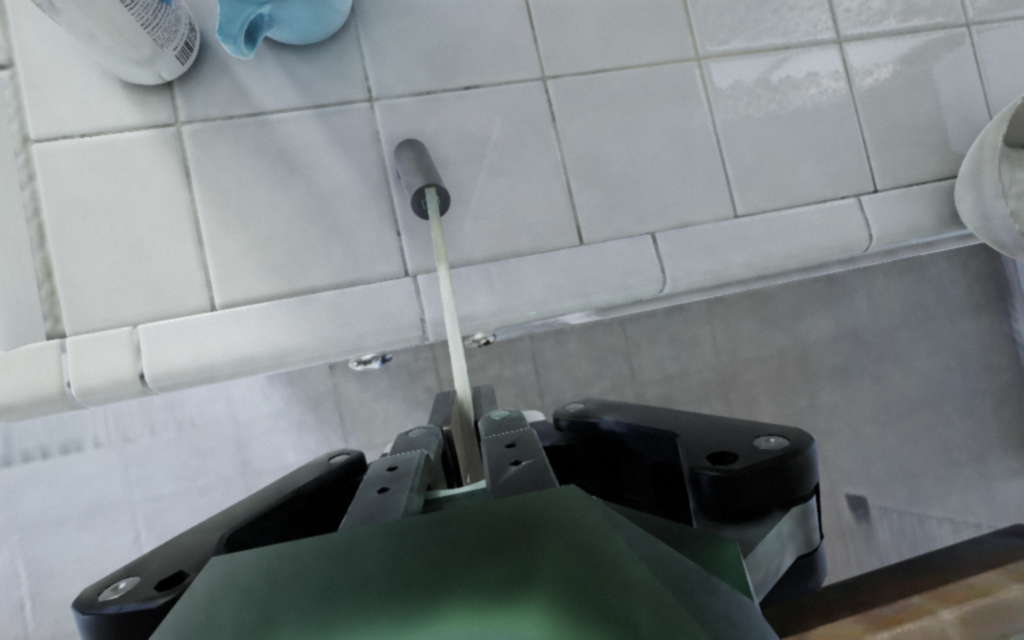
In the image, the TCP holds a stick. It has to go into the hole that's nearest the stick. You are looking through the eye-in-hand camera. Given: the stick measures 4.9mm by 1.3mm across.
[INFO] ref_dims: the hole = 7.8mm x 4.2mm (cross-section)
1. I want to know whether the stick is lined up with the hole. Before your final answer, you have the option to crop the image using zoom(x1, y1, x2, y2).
zoom(380, 120, 480, 220)
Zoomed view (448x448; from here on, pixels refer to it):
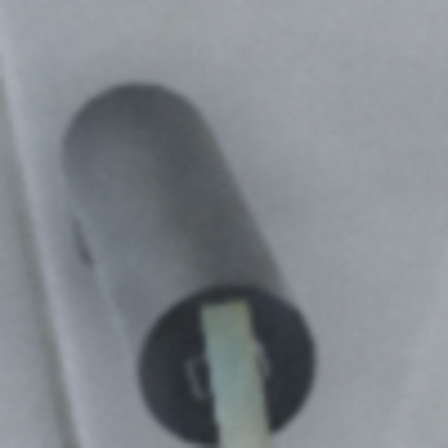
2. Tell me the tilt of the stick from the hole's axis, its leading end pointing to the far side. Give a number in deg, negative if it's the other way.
-5.9
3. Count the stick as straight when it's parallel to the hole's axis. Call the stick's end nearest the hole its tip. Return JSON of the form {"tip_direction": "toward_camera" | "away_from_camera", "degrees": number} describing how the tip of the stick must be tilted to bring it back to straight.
{"tip_direction": "away_from_camera", "degrees": 5.9}
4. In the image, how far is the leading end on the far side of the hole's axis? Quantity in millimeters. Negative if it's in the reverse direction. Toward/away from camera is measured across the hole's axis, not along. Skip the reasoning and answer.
-9.0
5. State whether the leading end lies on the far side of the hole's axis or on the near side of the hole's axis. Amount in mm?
near side, 9.0 mm
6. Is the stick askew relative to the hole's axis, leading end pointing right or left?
right
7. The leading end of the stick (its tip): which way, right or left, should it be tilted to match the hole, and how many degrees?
Left, 8.1°
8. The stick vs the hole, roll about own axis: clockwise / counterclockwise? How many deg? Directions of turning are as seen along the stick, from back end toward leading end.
clockwise, 6.2°
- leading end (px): (224, 309)
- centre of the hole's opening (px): (228, 369)
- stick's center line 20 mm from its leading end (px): (243, 420)
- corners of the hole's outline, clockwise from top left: (188, 363), (256, 341), (267, 374), (200, 396)
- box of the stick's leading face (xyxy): [200, 300, 248, 318]
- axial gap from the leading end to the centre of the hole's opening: 4.5 mm
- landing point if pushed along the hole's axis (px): (217, 291)
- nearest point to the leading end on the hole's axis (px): (236, 387)
